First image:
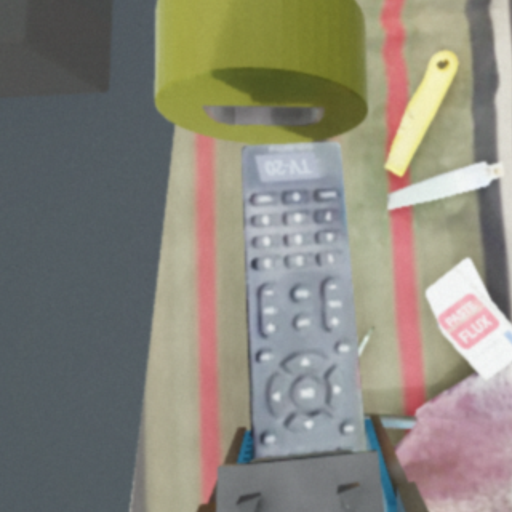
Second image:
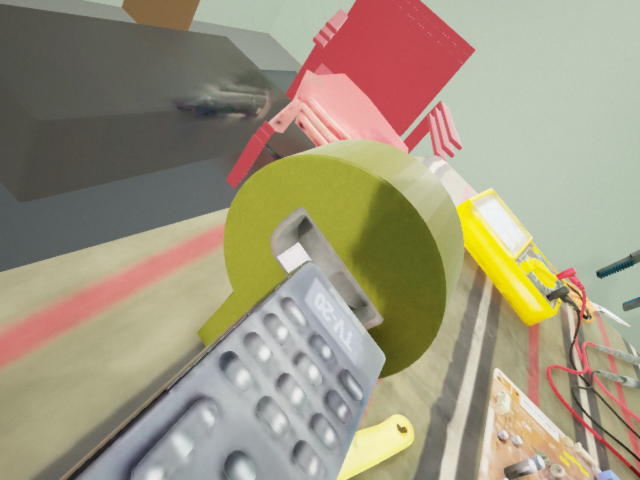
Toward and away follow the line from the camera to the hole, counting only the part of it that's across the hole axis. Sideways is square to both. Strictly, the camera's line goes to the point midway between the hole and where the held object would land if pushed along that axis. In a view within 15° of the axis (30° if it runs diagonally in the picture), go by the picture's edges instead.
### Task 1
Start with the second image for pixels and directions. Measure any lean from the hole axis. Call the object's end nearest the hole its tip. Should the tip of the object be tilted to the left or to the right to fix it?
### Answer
The tip should be tilted to the right.
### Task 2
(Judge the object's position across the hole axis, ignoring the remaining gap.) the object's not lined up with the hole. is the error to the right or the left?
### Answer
to the right
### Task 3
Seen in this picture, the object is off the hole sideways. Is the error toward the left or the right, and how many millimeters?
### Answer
Toward the right, 13 mm
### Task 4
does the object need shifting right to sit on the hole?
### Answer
no
